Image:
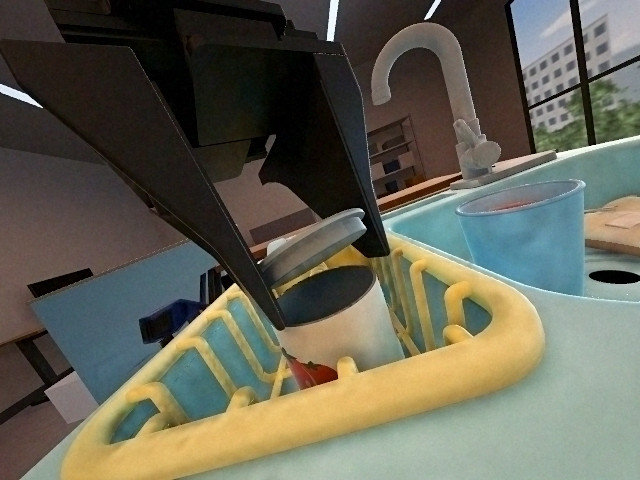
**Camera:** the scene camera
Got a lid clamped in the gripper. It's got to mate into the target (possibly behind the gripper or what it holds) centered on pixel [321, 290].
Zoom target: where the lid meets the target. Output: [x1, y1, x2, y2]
[250, 190, 470, 410]
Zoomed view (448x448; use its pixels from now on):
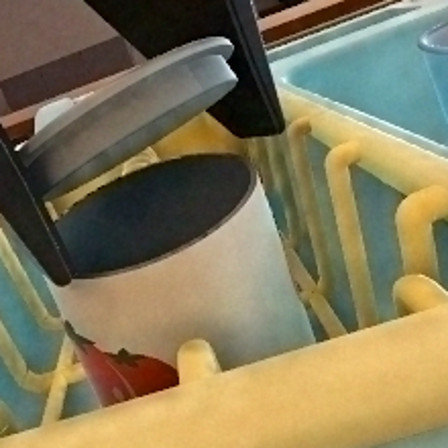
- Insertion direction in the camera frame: [0.35, 0.92, 0.17]
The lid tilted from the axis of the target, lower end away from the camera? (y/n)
No
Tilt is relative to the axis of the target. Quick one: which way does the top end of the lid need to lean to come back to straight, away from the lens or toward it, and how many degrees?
Toward the lens, 19.9°
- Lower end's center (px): (141, 143)
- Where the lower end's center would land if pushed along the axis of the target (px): (164, 203)
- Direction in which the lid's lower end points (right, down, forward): [0.52, 0.84, -0.17]
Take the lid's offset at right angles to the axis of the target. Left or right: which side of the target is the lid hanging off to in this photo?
right
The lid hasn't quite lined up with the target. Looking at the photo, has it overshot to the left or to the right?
It has overshot to the right.
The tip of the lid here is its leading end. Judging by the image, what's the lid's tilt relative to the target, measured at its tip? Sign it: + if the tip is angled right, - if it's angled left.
9.4°
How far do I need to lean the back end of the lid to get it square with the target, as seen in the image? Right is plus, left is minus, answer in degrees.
9.4°
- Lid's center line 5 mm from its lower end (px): (126, 120)
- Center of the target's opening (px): (145, 203)
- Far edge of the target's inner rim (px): (134, 171)
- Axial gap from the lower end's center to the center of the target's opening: 12 mm
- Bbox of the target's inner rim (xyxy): [44, 154, 250, 277]
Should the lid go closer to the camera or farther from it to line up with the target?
Farther
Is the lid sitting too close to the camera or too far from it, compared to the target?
Too close
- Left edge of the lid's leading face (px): (41, 204)
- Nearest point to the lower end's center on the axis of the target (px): (122, 146)
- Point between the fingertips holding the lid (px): (169, 196)
